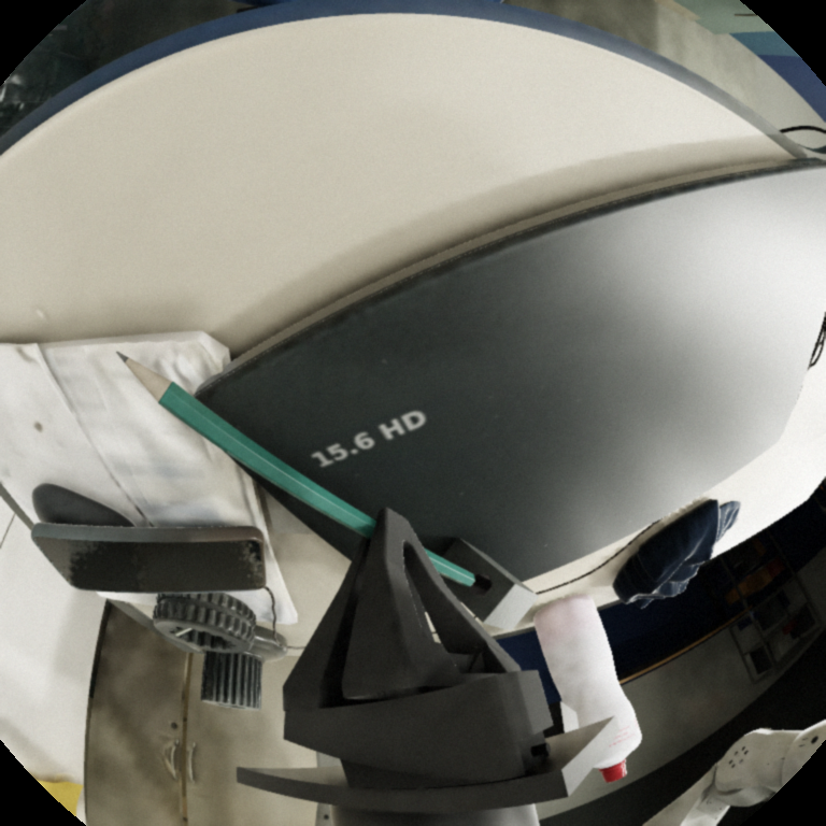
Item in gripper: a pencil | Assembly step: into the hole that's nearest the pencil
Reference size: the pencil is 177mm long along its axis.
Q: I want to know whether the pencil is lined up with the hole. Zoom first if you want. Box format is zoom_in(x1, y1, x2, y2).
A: zoom_in(420, 530, 530, 640)
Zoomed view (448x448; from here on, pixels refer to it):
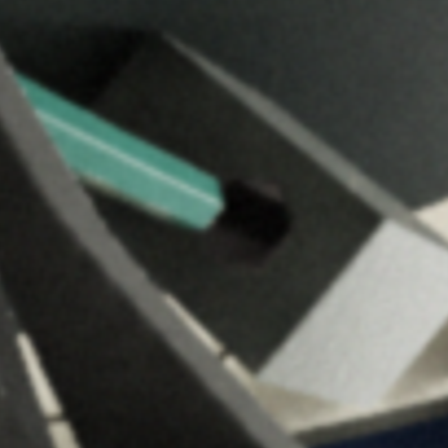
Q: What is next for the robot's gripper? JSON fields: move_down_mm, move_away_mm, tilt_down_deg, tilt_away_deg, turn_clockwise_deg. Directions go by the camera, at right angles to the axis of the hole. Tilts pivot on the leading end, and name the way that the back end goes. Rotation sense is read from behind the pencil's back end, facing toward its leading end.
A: {"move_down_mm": -0.3, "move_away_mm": -1.9, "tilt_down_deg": 0, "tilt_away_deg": 0, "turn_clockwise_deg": 0}
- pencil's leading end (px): (201,204)
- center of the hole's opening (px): (246,222)
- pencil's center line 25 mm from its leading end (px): (92,151)
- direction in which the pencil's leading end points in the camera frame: [0.60, 0.57, 0.56]
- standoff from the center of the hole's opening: 9 mm
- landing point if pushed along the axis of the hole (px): (234,220)
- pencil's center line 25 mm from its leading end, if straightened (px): (92,152)
